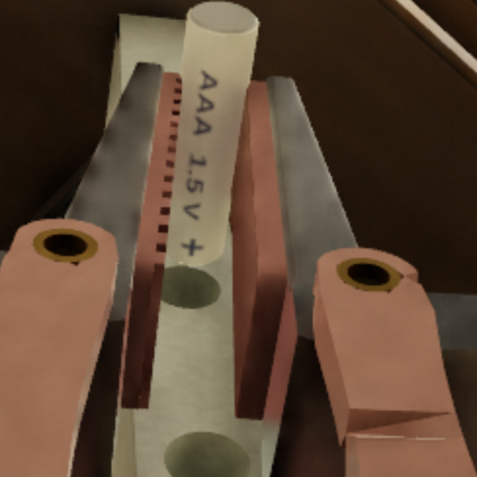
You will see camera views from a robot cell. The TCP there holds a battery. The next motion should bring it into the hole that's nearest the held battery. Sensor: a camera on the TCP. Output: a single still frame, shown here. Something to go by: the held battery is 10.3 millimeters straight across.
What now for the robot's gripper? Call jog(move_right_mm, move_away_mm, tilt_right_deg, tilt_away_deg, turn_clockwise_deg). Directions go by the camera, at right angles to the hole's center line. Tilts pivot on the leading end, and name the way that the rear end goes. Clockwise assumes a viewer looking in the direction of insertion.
jog(0.0, 1.5, 1, 4, 0)
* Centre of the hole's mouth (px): [185, 286]
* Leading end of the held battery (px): [191, 252]
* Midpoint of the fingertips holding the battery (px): [207, 139]
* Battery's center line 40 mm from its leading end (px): [220, 40]
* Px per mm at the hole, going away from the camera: 3.5
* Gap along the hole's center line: 8.4 mm
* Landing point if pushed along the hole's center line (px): [184, 292]
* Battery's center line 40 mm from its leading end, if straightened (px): [226, 33]
